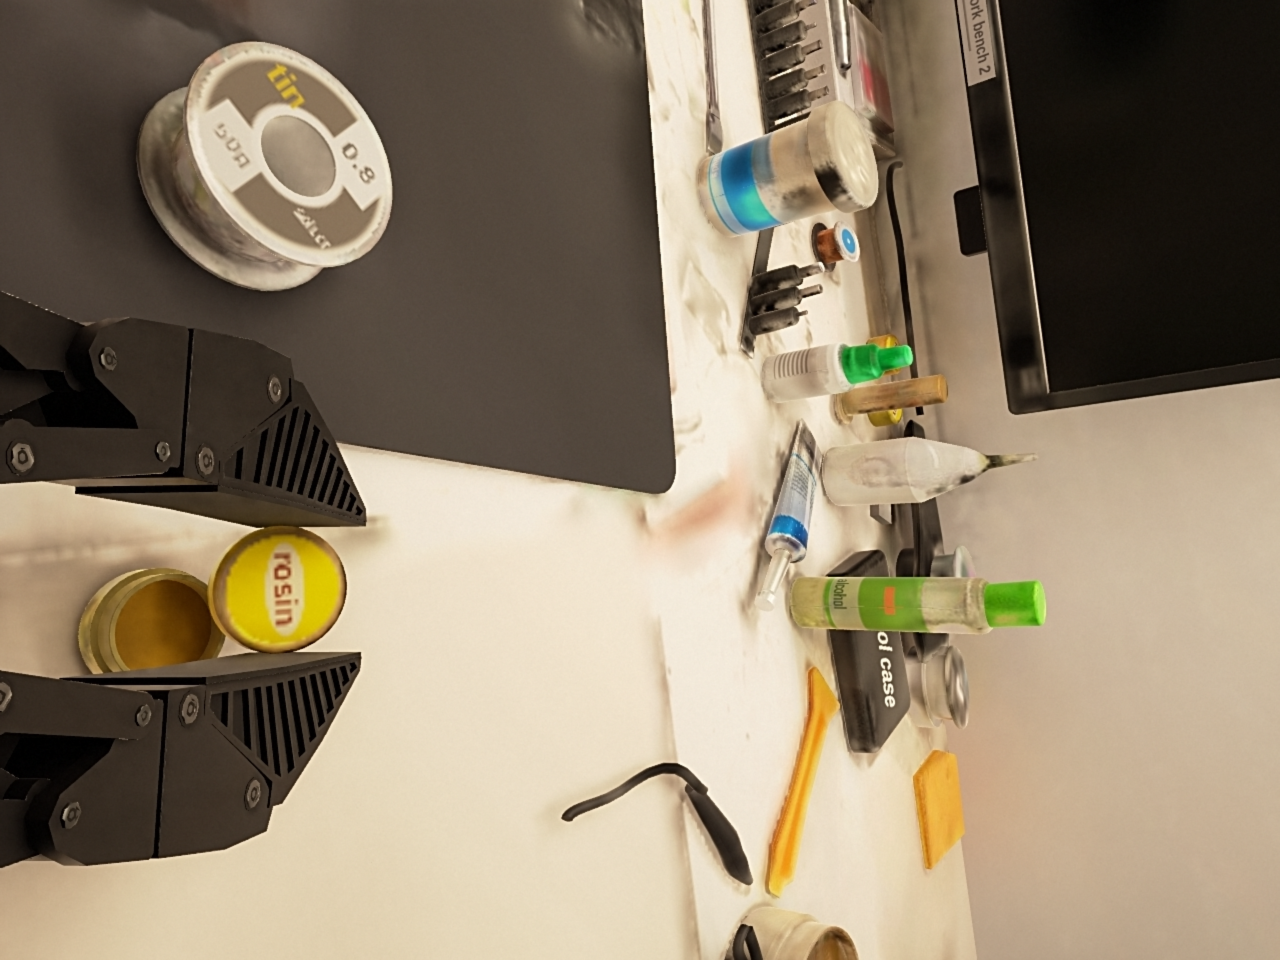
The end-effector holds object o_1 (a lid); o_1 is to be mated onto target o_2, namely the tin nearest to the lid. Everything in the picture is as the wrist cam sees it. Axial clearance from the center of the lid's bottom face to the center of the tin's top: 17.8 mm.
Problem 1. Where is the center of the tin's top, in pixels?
(171, 629)
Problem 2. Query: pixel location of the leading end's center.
(276, 589)
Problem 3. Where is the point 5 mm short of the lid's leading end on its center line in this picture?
(281, 589)
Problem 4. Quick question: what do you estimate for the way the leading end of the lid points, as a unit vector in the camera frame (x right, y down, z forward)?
[-0.58, 0.12, 0.81]
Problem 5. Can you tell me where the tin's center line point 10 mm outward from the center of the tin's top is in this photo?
(190, 629)
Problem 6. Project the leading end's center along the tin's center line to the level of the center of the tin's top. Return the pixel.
(239, 591)
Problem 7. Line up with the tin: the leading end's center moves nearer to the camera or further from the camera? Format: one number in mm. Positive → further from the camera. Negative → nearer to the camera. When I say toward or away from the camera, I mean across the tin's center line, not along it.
-16.0
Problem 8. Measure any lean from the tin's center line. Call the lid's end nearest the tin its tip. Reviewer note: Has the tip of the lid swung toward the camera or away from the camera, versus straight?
The tip has swung 17° away from the camera.
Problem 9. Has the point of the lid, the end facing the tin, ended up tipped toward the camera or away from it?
Away from it
